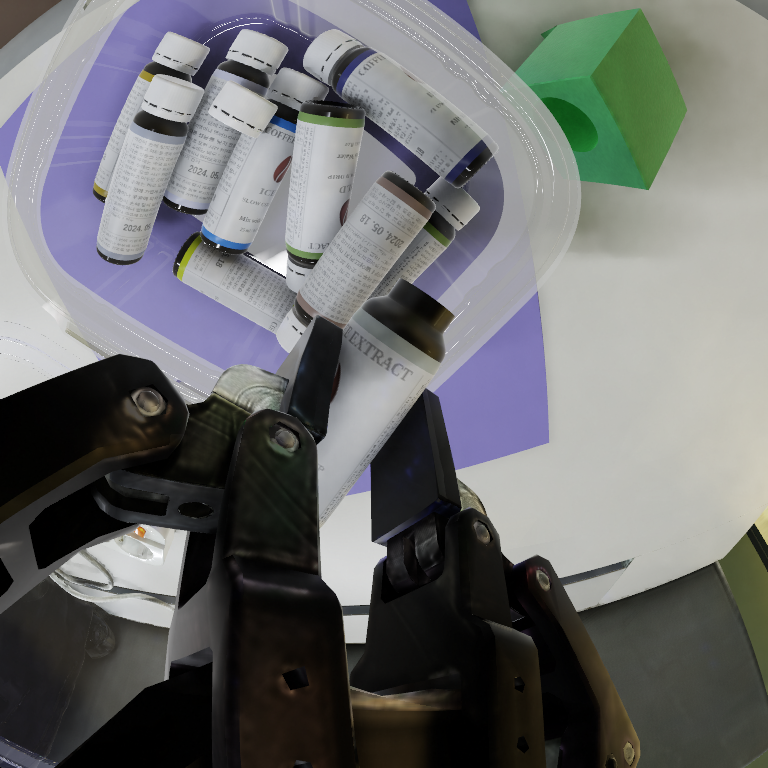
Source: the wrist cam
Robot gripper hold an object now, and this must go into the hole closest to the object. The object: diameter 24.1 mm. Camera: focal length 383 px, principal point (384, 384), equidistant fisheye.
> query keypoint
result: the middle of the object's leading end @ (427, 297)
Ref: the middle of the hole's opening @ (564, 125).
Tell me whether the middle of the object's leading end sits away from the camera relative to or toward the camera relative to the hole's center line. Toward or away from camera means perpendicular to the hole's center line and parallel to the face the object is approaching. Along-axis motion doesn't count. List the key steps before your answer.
Leading end at (427, 297), hole at (564, 125)
Gap along the axis ≈ 80.3 mm
Pushed straight in, it lands at (578, 86)
Its miss has a component of 39.8 px toward the camera
Scale that way ≈ 1.87 px/mm
Offset = 39.8 / 1.87 = 21.3 mm
Answer: toward
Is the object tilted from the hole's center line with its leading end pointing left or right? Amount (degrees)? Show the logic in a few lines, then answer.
Leading end at (427, 297)
30 mm back along its center line: (356, 399)
If it were straight, that would be at (355, 399)
The difference has a component of 0.1 px left
At about 4.09 px/mm, that's 0.1 / 4.09 = 0.0 mm
Its rear end leans asin(0.0 / 30) = 0° that way
Answer: 0°
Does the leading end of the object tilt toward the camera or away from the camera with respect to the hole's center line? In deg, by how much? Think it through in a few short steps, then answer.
Leading end at (427, 297)
30 mm back along its center line: (356, 399)
If it were straight, that would be at (355, 399)
The difference has a component of 0.6 px away from the camera
At about 0.92 px/mm, that's 0.6 / 0.92 = 0.7 mm
Its rear end leans asin(0.7 / 30) = 1° that way, so its leading end points toward the camera
Answer: toward, 1°
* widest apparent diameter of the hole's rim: 75 px
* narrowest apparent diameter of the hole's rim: 41 px
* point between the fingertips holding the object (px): (358, 382)
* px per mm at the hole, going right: 3.0
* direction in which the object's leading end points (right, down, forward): [0.57, -0.80, -0.17]
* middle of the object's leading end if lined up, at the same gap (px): (433, 310)
